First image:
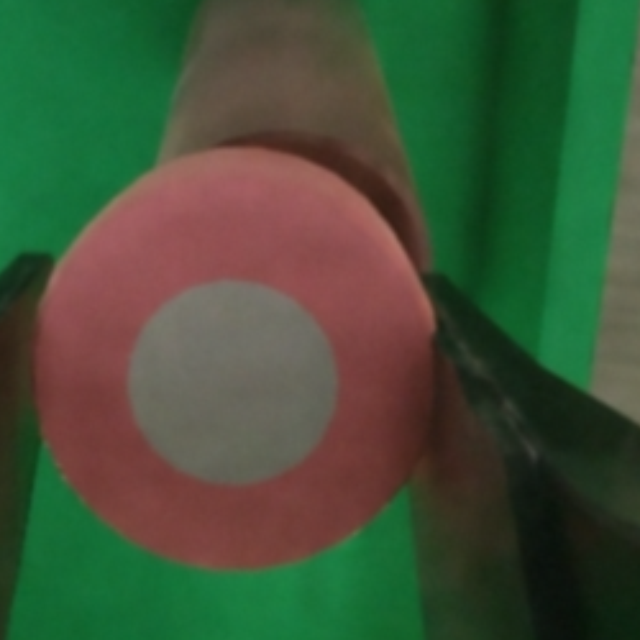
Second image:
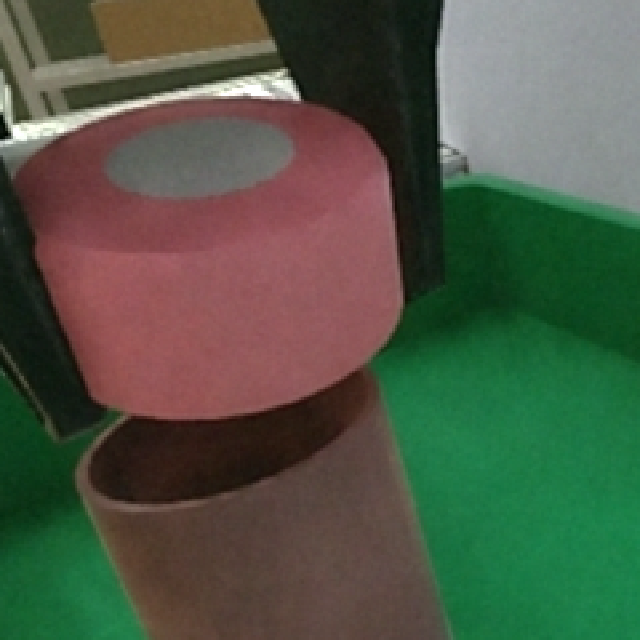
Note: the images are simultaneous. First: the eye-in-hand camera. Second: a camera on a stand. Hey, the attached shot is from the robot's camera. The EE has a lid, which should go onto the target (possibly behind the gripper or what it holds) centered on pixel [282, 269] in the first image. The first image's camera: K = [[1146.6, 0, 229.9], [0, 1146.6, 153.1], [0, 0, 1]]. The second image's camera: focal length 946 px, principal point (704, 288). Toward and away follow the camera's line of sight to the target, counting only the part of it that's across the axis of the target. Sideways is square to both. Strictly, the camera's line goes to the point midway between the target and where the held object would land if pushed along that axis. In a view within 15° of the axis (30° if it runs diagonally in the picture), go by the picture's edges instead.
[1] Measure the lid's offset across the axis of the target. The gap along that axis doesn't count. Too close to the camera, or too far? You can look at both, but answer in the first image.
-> Too close.
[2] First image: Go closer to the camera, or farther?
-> Farther.
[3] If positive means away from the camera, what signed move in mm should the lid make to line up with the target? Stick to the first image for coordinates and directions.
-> +1 mm
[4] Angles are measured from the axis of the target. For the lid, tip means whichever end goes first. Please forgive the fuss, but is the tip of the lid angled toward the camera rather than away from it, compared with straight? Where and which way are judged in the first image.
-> No
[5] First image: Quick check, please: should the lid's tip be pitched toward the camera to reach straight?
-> Yes
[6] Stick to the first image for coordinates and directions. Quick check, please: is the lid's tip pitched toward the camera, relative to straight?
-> No
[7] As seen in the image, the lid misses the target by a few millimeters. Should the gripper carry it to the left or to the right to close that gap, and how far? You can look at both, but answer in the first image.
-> To the right, 5 mm
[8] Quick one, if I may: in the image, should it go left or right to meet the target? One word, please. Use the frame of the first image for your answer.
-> right
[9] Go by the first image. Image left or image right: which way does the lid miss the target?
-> Image left
